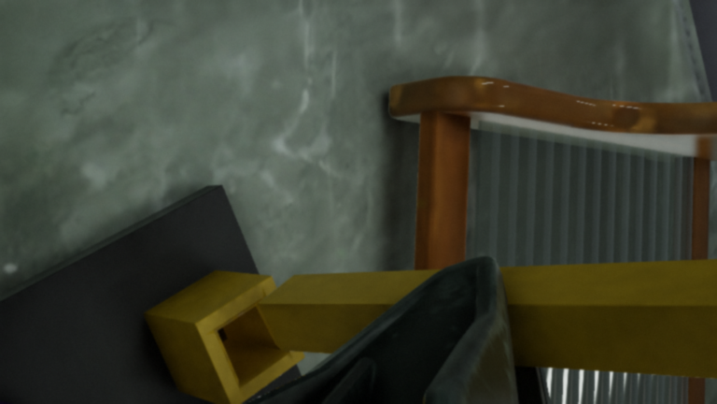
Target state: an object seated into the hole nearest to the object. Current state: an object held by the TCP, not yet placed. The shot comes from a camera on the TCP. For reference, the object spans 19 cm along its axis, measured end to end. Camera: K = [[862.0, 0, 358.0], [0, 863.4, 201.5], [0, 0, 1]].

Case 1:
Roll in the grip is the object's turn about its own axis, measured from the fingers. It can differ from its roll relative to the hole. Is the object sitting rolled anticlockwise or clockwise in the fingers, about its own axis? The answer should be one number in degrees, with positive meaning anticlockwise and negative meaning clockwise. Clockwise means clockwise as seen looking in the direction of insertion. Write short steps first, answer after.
Across its leading end, its midline runs from (270,290) to (292,333)
Square in the fingers, that would run from (269,292) to (293,331)
So it's rolled about 5° clockwise
Final answer: -5
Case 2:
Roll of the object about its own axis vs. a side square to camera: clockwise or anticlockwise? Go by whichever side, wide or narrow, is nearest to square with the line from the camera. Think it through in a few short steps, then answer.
Across its leading end, its midline runs from (270,290) to (292,333)
Square to the camera, that would run from (281,286) to (280,337)
So it's rolled about 34° anticlockwise
Final answer: anticlockwise
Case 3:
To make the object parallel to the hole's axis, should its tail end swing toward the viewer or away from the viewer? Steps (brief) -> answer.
If it were straight, the object would be seen about 35° from end-on
It's seen about 38° from end-on
Its tail end leans 38 - 35 = 3° away from the viewer, so its leading end points toward the viewer
Final answer: toward
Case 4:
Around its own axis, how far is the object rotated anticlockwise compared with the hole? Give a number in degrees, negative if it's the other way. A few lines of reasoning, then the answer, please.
Across its leading end, its midline runs from (270,290) to (292,333)
Matched to the hole, that would run from (271,289) to (290,334)
So it's rolled about 4° anticlockwise
Final answer: 4
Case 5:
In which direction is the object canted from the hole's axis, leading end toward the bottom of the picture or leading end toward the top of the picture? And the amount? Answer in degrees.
down, 5°
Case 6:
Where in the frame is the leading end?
(281,312)
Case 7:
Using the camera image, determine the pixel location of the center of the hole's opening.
(252,341)
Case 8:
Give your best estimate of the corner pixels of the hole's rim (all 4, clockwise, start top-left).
(215,330), (265,298), (288,352), (240,385)
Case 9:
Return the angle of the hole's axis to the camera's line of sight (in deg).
33°
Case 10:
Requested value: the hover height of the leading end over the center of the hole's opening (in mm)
12.2 mm
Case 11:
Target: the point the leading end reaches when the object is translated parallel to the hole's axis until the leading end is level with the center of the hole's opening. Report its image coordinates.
(255,308)
